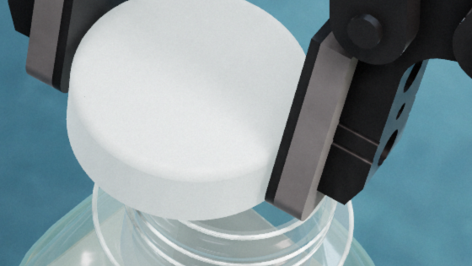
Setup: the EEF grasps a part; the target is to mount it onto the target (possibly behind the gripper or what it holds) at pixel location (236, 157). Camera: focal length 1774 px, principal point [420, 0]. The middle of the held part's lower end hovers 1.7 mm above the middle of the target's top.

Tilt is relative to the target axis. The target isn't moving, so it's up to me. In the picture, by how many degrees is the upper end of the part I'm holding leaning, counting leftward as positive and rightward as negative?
2°
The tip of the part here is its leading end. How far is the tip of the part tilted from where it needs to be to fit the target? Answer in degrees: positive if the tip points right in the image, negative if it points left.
+2°
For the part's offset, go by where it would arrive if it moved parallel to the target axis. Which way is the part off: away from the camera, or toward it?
away
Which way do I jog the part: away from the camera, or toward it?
toward
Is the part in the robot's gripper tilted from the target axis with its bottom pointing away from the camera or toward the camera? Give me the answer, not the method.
Away
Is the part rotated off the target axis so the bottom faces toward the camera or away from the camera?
Away
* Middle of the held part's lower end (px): [188, 121]
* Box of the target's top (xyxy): [136, 80, 333, 239]
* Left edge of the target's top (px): [137, 137]
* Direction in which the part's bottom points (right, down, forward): [-0.18, 0.65, 0.74]
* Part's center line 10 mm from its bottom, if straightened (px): [195, 81]
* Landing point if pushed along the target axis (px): [187, 127]
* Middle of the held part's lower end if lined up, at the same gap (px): [238, 150]
